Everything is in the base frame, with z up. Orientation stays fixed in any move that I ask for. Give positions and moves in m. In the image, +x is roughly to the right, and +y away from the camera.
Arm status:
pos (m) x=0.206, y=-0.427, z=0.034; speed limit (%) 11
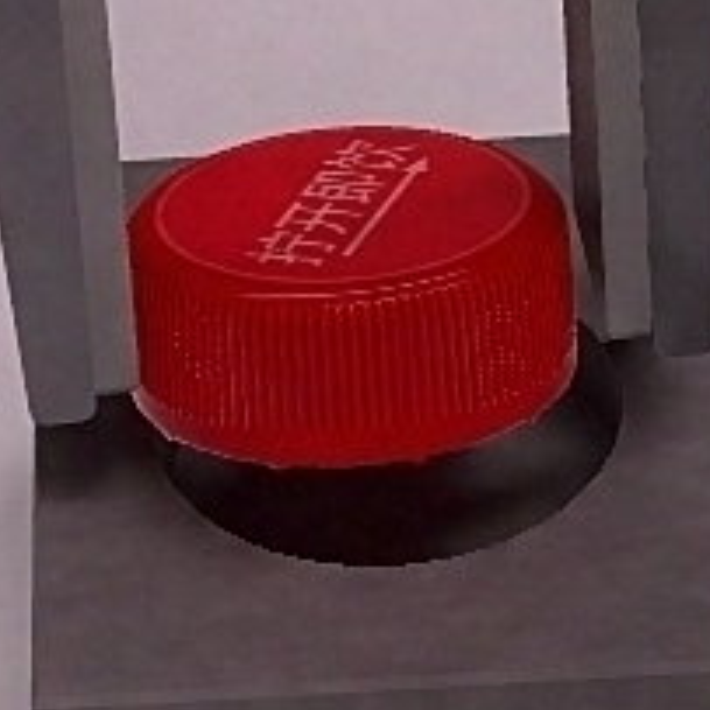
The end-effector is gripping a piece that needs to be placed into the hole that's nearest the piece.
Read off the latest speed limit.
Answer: 11%
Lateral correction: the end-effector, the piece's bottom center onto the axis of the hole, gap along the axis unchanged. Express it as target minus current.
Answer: x=0.002, y=0.002, z=0.000
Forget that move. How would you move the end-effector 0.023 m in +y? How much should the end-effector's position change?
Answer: x=0.000, y=0.023, z=0.000
